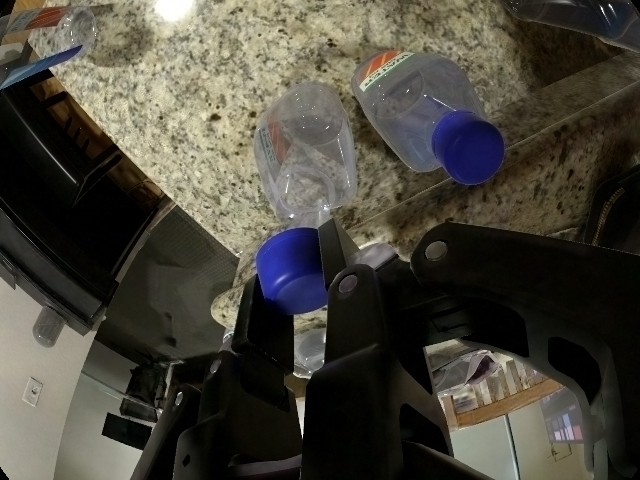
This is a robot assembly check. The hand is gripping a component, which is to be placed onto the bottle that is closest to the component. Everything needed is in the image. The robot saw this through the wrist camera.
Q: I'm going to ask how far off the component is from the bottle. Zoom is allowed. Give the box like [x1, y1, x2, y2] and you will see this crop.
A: [190, 120, 390, 320]
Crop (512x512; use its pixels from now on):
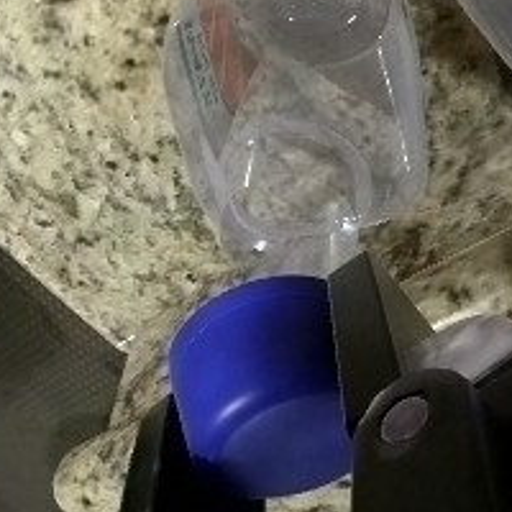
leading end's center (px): [268, 349]
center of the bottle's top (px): [287, 234]
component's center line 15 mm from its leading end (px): [297, 429]
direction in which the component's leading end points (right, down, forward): [-0.32, -0.69, 0.65]
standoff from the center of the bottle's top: 29.3 mm
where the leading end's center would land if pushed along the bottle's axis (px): [279, 234]
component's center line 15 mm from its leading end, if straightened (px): [261, 428]
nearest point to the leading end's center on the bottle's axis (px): [277, 349]
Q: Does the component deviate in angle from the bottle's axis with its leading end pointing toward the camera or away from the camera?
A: toward
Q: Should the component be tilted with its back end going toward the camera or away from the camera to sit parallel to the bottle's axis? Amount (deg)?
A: toward, 3°
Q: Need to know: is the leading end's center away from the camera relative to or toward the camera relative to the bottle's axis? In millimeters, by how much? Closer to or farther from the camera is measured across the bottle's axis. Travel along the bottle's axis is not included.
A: away, 0.4 mm
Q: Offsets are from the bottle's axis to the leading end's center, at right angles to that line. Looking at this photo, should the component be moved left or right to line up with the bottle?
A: It should be moved right.
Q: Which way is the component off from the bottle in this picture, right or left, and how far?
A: Left, 1.5 mm
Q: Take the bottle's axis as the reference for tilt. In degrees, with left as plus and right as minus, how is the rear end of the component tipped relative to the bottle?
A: -19°
